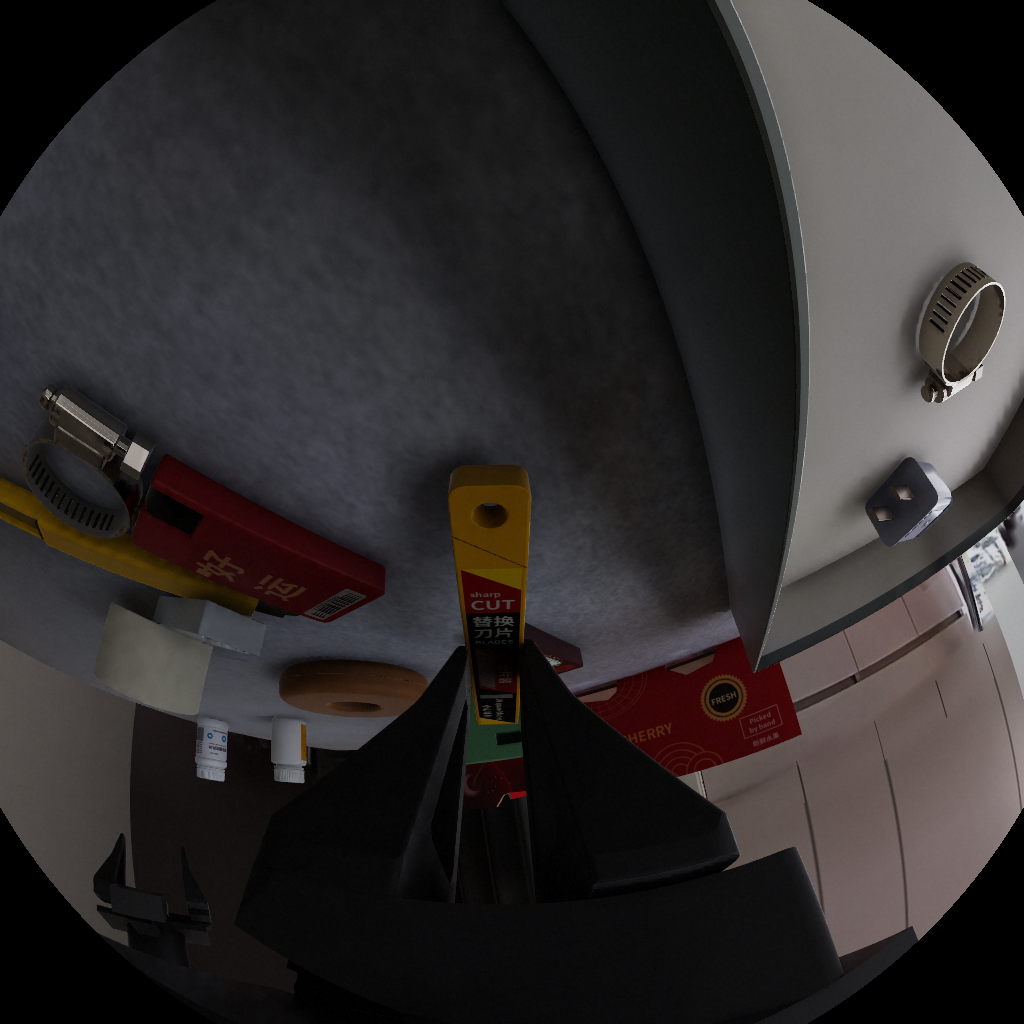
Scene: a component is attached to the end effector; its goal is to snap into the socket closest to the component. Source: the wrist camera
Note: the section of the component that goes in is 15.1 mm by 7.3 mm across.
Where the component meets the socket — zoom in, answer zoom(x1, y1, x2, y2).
zoom(430, 640, 560, 770)
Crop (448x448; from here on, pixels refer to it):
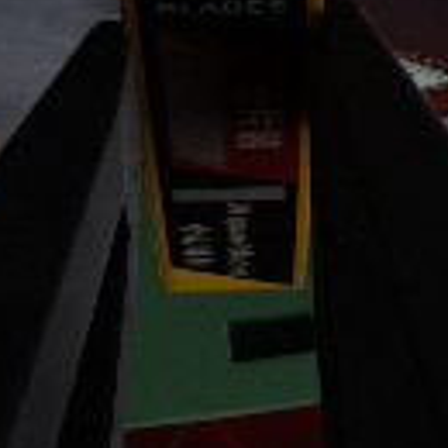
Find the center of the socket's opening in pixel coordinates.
[270, 336]
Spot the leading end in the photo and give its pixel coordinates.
[233, 262]
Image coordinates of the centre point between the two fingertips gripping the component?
[224, 63]
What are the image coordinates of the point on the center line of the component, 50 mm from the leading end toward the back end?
[222, 19]
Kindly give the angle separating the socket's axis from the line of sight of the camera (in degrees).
5 deg
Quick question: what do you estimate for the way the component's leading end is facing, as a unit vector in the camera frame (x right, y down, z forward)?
[-0.01, 0.79, 0.62]
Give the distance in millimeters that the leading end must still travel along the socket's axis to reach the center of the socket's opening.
Unclear when looking along the axis: probably 94 to 122 mm. A look from the side would help.
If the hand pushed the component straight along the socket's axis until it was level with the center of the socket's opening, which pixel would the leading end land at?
[270, 339]
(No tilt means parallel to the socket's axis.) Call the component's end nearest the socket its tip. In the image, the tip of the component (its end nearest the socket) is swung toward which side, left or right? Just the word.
left
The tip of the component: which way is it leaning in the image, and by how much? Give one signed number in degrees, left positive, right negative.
2°
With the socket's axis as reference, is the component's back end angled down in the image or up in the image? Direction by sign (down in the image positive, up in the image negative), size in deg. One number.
-15
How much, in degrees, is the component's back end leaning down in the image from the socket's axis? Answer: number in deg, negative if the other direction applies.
-15
